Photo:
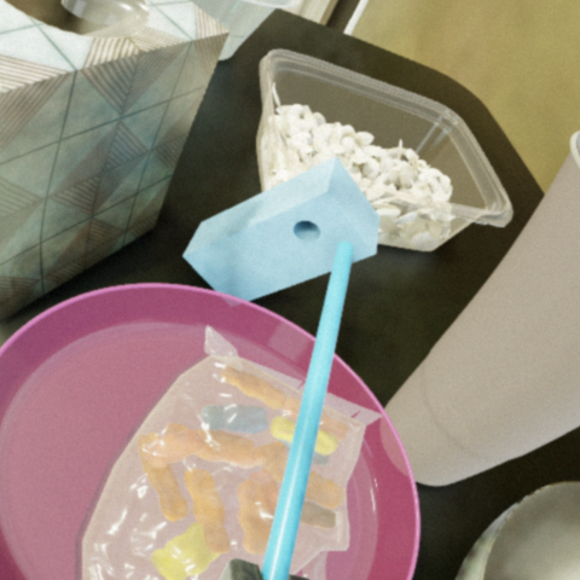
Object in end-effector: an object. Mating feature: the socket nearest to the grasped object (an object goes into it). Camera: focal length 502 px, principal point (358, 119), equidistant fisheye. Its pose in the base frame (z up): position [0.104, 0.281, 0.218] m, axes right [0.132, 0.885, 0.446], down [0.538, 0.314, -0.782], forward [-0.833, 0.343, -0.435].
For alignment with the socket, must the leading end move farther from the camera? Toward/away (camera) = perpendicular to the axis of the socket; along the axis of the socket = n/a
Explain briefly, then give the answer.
Leading end at (346, 246), socket at (306, 231)
Gap along the axis ≈ 11.5 mm
Pushed straight in, it lands at (349, 229)
Its miss has a component of 11.6 px closer to the camera
Scale that way ≈ 1.71 px/mm
Offset = 11.6 / 1.71 = 6.8 mm
Answer: yes
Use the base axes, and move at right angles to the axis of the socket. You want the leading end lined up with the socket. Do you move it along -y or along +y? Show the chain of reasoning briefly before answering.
Move right ≈ -18.1 mm, along [0.24, 0.94, 0.25]
Move farther from the camera ≈ 6.8 mm, along [0.06, 0.24, -0.97]
y: -18.1 × 0.94 + 6.8 × 0.24 = -15.4 mm
Answer: -y
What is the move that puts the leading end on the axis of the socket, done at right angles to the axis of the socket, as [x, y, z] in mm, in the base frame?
[-4.0, -15.3, -11.1]
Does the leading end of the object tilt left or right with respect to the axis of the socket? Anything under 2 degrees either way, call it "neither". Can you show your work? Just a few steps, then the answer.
Leading end at (346, 246)
50 mm back along its center line: (325, 340)
If it were straight, that would be at (329, 337)
The difference has a component of 2.5 px left
At about 2.87 px/mm, that's 2.5 / 2.87 = 0.9 mm
Its rear end leans asin(0.9 / 50) = 1° that way, so its leading end points right
Answer: neither
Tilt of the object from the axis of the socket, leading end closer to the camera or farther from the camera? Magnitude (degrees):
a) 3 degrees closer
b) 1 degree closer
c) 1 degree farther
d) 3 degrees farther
a
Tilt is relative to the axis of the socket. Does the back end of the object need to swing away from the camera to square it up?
No
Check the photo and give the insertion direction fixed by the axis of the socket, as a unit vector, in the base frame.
[-0.97, 0.25, 0.00]
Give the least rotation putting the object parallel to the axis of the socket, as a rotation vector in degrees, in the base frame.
[-1, -3, 0]
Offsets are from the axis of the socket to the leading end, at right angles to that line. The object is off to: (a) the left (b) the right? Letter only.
b
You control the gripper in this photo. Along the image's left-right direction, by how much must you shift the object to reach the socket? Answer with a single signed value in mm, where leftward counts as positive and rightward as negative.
+18.1 mm
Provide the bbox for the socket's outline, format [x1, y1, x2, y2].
[293, 220, 320, 241]
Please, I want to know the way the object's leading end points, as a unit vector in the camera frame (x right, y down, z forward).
[0.12, -0.48, 0.87]
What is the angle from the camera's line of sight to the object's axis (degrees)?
44
